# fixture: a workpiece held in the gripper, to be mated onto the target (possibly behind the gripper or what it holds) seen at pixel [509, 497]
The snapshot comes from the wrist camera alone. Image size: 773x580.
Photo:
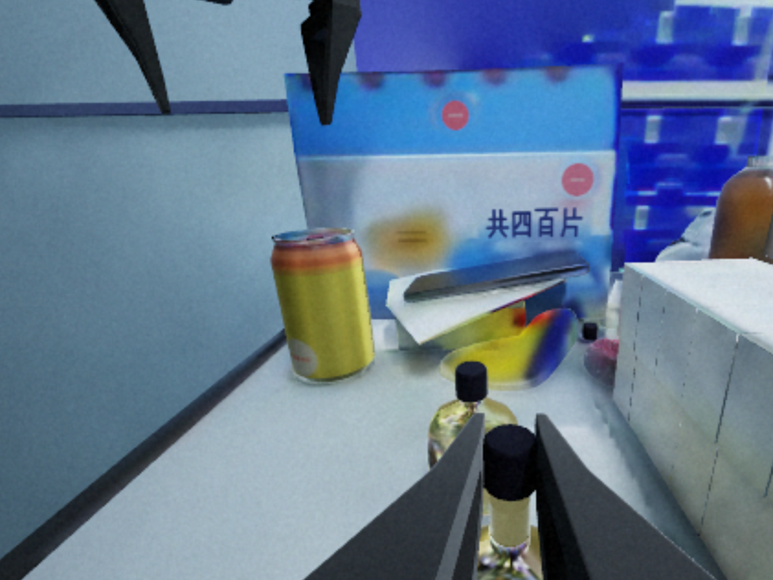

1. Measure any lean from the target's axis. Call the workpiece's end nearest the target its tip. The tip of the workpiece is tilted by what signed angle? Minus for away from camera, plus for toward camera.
+4.5°
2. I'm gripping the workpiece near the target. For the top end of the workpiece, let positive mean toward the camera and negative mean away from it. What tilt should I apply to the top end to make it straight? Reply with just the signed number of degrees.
4.5
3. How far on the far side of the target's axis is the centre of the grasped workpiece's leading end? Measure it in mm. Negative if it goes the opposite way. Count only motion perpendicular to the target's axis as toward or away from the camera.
-1
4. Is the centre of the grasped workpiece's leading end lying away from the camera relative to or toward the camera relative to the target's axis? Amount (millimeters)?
Toward, 1 mm
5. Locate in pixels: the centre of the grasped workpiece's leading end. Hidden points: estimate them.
(510, 482)
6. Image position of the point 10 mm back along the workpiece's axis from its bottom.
(510, 450)
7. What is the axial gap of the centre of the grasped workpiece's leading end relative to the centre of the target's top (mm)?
6 mm
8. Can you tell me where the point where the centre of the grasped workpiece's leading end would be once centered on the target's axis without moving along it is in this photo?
(509, 481)
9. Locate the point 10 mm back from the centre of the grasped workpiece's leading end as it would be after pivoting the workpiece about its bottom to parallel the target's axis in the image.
(509, 452)
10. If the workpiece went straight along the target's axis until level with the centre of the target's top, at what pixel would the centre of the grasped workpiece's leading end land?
(510, 499)
